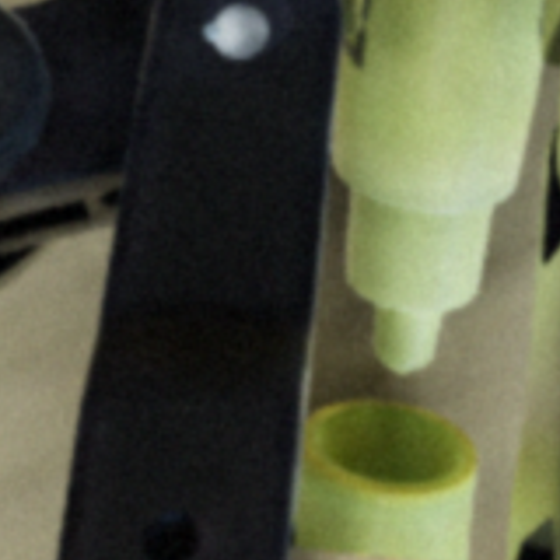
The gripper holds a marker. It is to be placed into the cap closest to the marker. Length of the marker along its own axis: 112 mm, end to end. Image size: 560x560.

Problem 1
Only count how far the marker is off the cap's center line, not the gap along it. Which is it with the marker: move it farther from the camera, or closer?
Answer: Move it closer to the camera, 2.1 mm.
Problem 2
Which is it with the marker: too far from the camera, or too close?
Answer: Too far from the camera, 2.1 mm.
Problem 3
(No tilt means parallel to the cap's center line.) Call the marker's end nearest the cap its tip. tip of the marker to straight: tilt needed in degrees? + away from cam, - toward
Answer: -4°
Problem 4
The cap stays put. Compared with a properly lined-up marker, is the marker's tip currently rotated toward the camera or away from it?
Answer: The tip is rotated 4° away from the camera.
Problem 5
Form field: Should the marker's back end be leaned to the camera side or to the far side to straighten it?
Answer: The back end should be leaned 4° to the far side.
